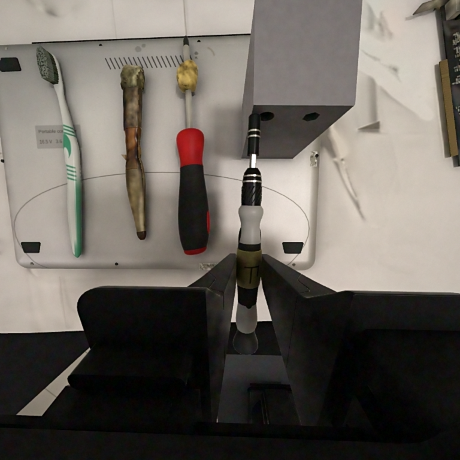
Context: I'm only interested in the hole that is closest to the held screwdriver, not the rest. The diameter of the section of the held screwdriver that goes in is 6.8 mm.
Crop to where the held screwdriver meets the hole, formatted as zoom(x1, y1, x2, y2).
zoom(190, 80, 290, 180)
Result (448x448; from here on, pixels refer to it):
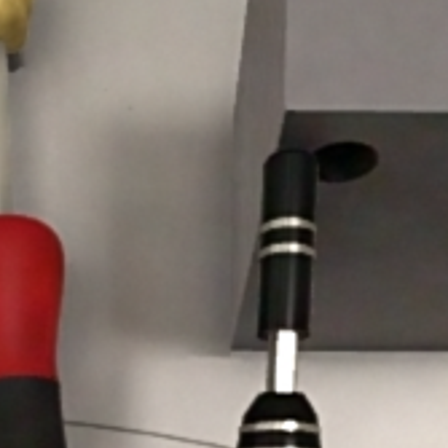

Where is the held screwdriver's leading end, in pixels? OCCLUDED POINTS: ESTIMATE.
(290, 161)

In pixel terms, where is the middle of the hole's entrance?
(341, 163)

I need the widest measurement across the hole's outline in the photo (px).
70 px

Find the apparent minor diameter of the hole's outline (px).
37 px

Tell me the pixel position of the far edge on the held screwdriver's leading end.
(291, 174)

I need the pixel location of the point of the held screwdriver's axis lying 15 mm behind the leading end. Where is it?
(285, 296)

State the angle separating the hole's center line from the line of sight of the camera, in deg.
62°

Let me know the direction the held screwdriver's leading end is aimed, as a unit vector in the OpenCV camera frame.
[0.02, -0.98, -0.17]

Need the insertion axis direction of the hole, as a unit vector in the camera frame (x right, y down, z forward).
[0.00, -1.00, -0.09]

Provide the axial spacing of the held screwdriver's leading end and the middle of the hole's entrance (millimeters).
2 mm

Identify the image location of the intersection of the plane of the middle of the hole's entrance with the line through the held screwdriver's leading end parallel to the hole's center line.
(290, 147)

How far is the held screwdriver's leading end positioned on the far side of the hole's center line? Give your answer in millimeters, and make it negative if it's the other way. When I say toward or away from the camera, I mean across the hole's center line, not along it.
-4

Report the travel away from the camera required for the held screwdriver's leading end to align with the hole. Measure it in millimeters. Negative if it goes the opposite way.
4

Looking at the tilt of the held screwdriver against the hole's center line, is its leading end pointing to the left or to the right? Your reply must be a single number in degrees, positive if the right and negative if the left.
2

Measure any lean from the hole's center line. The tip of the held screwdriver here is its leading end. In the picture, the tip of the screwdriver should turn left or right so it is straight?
left

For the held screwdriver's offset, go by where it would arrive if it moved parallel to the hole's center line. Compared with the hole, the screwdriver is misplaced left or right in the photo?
Left

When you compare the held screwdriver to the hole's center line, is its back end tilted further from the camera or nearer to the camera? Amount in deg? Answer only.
further, 4°

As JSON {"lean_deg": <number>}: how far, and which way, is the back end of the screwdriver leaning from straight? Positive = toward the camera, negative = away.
{"lean_deg": -4}

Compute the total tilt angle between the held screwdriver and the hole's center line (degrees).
5°

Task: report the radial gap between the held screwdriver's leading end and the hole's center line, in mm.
7 mm
